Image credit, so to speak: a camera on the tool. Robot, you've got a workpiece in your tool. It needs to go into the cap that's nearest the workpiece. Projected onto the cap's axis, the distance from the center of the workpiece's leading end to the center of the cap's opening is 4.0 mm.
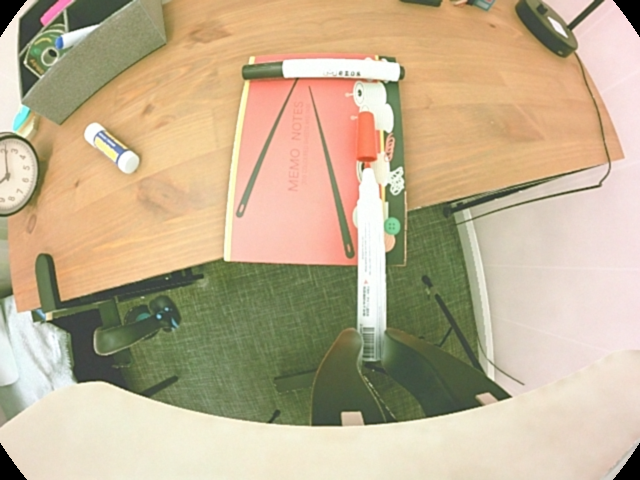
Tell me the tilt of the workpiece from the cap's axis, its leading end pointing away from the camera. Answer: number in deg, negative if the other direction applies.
15
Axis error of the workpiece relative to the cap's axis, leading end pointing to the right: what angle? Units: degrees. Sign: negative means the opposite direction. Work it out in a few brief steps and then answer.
Leading end at (367, 163)
50 mm back along its center line: (370, 233)
If it were straight, that would be at (366, 237)
The difference has a component of 3.5 px to the right
At about 1.57 px/mm, that's 3.5 / 1.57 = 2.2 mm
Its rear end leans asin(2.2 / 50) = 3° that way, so its leading end points to the left
Answer: -3
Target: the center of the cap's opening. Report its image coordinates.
(366, 159)
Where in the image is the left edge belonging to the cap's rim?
(357, 159)
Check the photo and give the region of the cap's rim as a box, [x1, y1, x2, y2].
[357, 156, 375, 161]
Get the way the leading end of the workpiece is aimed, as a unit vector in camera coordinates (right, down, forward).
[0.03, -0.96, 0.29]
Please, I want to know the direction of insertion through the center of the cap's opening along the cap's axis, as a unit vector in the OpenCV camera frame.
[0.03, -1.00, 0.02]
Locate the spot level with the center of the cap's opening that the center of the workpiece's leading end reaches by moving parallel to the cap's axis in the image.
(367, 158)
